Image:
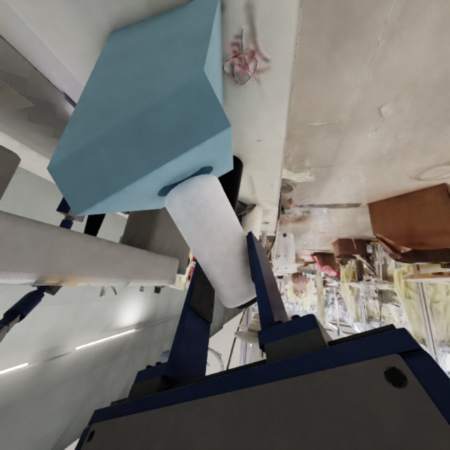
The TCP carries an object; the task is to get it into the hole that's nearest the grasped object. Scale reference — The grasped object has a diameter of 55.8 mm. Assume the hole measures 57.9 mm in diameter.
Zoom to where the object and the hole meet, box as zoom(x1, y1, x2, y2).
zoom(120, 160, 330, 370)
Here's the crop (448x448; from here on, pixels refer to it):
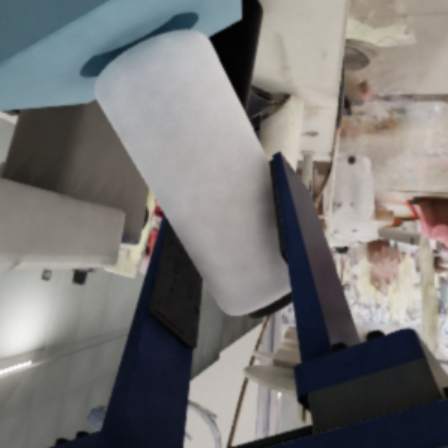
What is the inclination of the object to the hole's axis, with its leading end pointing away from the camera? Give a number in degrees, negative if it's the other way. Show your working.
If it were straight, the object would be seen about 80° from end-on
It's seen about 68° from end-on
Its back end leans 80 - 68 = 12° toward the camera, so its leading end points away from the camera
So: 12
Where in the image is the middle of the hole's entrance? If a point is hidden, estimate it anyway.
(141, 46)
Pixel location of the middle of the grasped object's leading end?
(150, 63)
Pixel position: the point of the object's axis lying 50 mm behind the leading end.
(203, 161)
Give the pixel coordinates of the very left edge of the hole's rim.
(81, 76)
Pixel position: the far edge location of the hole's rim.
(147, 57)
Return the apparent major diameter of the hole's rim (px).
132 px
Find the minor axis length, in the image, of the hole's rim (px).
30 px
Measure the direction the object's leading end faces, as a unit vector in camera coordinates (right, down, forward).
[-0.48, -0.87, 0.13]
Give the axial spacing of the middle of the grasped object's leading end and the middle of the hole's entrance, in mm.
8.4 mm
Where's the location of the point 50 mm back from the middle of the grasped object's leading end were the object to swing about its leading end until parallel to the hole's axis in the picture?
(202, 161)
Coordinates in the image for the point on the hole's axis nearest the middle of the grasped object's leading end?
(150, 63)
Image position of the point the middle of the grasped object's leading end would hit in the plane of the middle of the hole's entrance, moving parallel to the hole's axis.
(141, 46)
